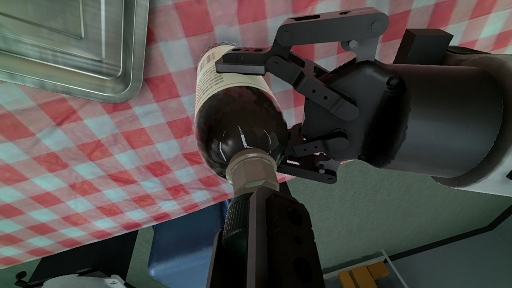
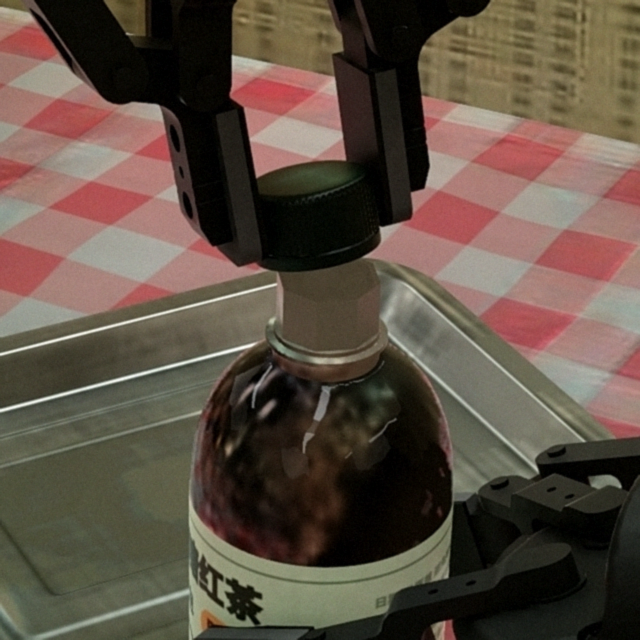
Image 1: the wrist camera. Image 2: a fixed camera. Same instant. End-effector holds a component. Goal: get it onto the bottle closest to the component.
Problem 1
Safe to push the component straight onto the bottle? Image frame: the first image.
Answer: Not yet. Swing the component's tail end 15 degrees to the right and 4 degrees away from the viewer, pivoting on its leading end. Move the component 0.0013 m to the right and 0.0030 m toward the viewer. Then push it straight on.
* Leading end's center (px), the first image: (258, 211)
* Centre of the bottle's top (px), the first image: (257, 194)
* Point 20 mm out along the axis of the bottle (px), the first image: (266, 231)
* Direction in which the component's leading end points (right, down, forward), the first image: [0.07, -0.61, 0.79]
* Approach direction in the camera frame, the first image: [-0.19, -0.62, 0.76]
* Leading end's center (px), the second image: (317, 250)
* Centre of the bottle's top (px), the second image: (328, 275)
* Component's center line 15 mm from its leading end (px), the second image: (307, 188)
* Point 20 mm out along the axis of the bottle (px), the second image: (330, 199)
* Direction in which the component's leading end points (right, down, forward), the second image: [0.16, 0.93, 0.33]
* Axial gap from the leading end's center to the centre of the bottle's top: 0.0078 m
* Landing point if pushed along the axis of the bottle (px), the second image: (317, 279)
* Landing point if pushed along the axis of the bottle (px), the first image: (255, 198)

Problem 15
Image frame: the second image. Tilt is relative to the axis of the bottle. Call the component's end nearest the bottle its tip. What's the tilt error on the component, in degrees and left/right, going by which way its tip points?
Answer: 11° right

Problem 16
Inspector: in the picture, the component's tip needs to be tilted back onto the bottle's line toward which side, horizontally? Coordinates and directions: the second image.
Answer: Left
